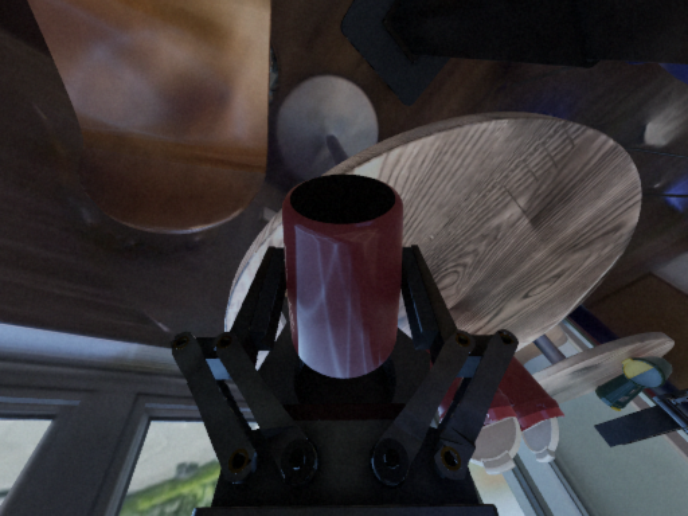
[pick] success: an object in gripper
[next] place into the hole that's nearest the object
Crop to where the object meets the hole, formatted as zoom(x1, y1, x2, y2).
zoom(230, 90, 650, 510)
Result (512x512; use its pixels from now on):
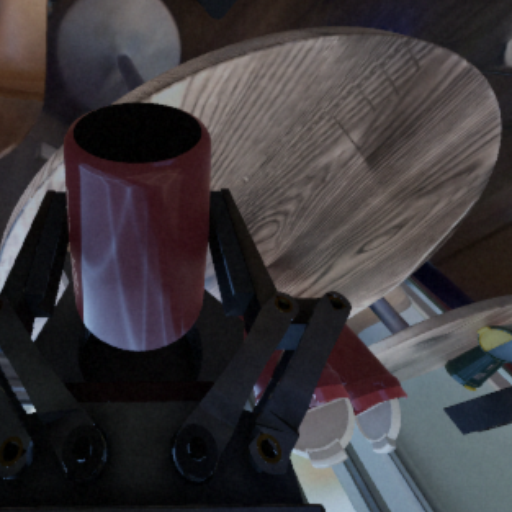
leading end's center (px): (139, 285)
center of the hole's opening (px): (140, 342)
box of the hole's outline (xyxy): [77, 288, 202, 415]
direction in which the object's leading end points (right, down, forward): [0.01, 0.75, 0.66]
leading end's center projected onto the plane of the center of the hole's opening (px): (136, 315)
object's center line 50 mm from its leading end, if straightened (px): (143, 233)
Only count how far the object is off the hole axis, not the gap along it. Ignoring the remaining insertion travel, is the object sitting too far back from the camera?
Yes.
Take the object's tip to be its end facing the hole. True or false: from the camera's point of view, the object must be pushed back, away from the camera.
False
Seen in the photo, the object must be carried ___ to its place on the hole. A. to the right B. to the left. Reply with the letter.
A
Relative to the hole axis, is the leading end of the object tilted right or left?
right
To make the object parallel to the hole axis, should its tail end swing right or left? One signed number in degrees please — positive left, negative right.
-3
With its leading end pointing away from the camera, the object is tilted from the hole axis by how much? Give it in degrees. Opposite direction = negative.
1
